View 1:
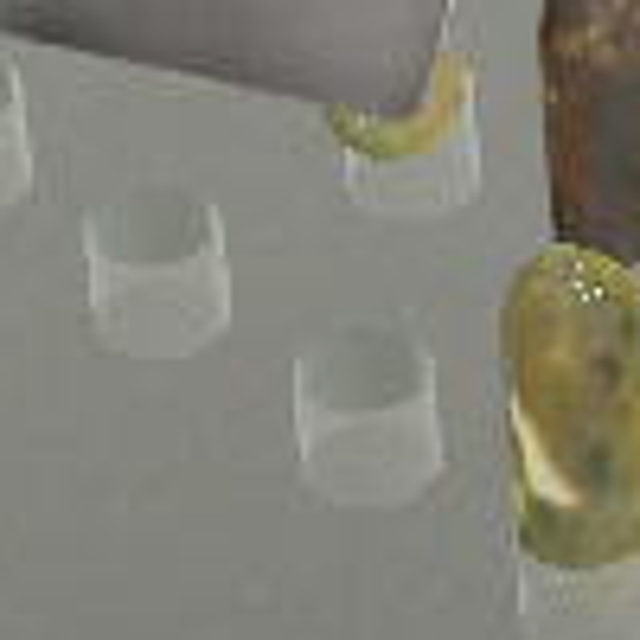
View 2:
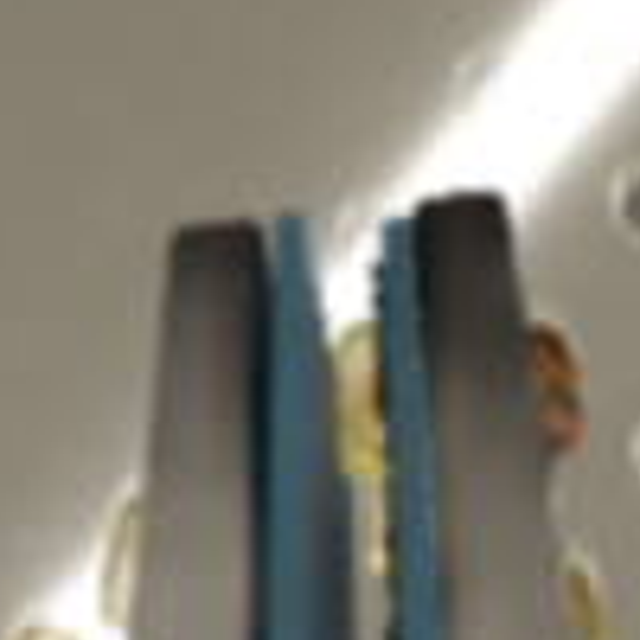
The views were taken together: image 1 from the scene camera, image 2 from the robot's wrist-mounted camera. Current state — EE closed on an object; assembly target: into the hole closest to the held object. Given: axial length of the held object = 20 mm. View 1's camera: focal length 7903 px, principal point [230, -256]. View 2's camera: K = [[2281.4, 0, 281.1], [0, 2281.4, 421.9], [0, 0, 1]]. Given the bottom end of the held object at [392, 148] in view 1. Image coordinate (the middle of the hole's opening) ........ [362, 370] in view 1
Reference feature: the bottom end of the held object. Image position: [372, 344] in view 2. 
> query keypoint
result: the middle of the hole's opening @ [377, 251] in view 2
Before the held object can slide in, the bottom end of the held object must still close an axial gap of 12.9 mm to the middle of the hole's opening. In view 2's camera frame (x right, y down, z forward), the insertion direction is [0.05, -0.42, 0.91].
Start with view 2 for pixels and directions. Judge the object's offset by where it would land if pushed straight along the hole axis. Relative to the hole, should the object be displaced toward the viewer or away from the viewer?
Toward the viewer
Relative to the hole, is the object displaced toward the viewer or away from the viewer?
Away from the viewer
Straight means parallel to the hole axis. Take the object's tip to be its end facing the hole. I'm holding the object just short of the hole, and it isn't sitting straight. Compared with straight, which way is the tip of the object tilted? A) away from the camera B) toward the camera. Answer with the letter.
A
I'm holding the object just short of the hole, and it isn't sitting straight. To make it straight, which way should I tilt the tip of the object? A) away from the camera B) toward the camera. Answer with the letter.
B
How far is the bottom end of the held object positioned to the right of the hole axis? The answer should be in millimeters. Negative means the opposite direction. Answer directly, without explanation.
0
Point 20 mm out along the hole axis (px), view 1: [329, 9]
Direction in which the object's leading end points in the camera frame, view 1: [0.11, 0.83, 0.54]
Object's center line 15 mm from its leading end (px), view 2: [368, 425]
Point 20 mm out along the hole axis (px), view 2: [375, 352]
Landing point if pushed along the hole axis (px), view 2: [374, 279]
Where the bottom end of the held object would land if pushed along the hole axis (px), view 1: [412, 378]
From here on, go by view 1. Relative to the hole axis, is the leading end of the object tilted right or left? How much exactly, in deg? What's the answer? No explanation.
Right, 2 degrees
